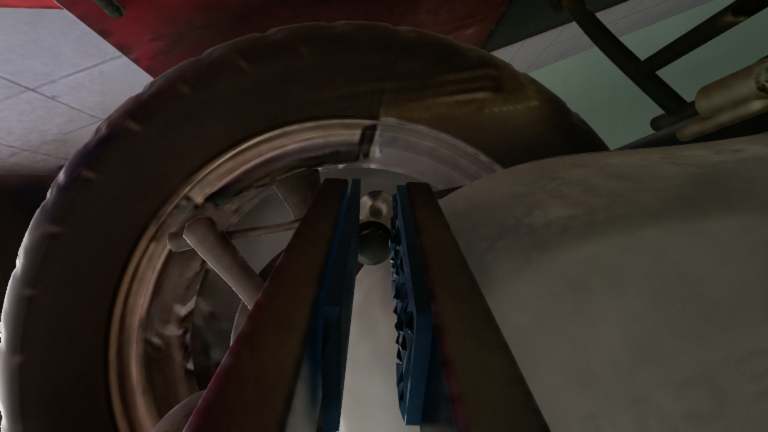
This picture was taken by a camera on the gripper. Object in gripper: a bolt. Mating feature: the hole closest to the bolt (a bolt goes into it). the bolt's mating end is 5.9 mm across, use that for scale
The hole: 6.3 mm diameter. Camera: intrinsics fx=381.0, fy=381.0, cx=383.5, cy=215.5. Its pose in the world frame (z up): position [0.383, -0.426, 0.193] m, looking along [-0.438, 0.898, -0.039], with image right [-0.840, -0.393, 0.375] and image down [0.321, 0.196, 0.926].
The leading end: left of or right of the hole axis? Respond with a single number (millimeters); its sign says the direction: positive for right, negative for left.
-6.5

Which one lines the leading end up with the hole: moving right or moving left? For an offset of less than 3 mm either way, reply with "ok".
Right

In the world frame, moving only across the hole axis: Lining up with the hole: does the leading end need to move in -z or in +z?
-z

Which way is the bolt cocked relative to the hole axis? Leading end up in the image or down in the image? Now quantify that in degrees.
Up, 9°

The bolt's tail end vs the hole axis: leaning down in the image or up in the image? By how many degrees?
Down, 9°

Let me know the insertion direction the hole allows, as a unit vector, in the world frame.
[-0.37, 0.93, 0.00]

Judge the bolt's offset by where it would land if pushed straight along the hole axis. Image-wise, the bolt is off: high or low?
Low

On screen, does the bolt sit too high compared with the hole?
No

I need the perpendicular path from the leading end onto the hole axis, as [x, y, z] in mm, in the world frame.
[-7.9, -3.1, -3.6]

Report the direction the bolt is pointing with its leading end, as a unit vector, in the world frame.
[-0.34, 0.92, -0.18]

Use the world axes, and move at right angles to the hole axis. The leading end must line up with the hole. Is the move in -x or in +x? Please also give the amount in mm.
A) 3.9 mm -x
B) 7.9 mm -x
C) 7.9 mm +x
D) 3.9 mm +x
B

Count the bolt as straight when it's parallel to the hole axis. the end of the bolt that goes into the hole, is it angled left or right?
left

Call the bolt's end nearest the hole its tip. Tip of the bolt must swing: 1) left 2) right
2
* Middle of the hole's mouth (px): (377, 210)
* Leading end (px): (360, 227)
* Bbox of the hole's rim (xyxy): [369, 201, 386, 218]
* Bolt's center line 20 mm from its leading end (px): (366, 235)
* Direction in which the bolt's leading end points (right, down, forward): [-0.15, -0.10, 0.98]

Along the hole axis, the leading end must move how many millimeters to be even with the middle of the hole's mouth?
Hard to tell from nearly end-on: about 1 to 16 mm. A look from the side would help.
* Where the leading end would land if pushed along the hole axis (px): (360, 227)
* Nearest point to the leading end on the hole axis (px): (378, 208)
